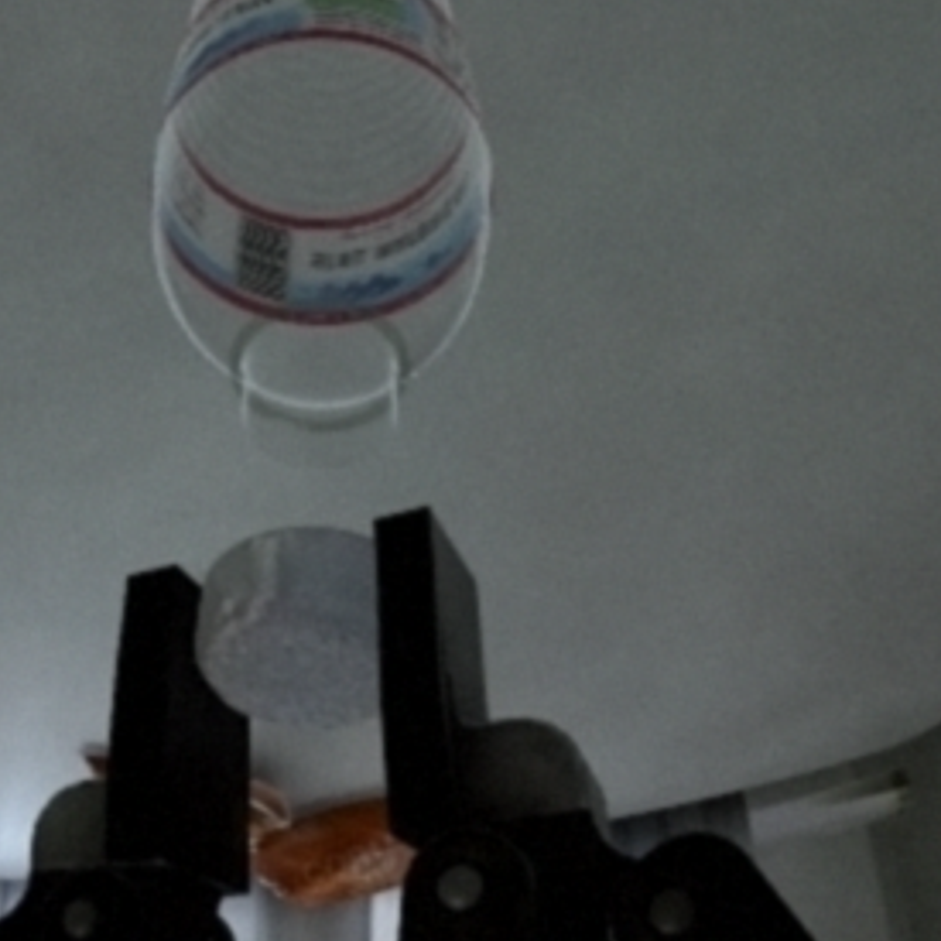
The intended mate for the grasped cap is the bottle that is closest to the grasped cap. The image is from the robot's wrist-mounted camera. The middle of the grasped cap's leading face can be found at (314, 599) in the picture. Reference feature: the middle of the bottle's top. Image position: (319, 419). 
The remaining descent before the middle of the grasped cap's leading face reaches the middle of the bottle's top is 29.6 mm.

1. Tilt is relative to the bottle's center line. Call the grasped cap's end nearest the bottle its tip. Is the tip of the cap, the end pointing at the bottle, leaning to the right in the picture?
Yes
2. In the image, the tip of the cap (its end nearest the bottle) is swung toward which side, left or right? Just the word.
right
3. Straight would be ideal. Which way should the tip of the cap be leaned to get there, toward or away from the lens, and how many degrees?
Toward the lens, 6°
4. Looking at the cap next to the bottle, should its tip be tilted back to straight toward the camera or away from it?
Its tip should be tilted back toward the camera.
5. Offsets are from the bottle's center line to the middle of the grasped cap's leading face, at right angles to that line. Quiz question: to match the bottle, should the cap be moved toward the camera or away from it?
Toward it
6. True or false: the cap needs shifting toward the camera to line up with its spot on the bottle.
True
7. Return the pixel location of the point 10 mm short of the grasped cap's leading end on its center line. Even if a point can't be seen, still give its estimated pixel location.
(309, 662)
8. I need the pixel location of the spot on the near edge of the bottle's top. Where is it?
(320, 363)
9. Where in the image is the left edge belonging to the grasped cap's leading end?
(203, 593)
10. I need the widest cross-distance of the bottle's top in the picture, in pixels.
156
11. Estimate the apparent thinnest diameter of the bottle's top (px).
106
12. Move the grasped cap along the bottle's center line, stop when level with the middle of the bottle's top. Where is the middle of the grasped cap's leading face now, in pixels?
(317, 430)
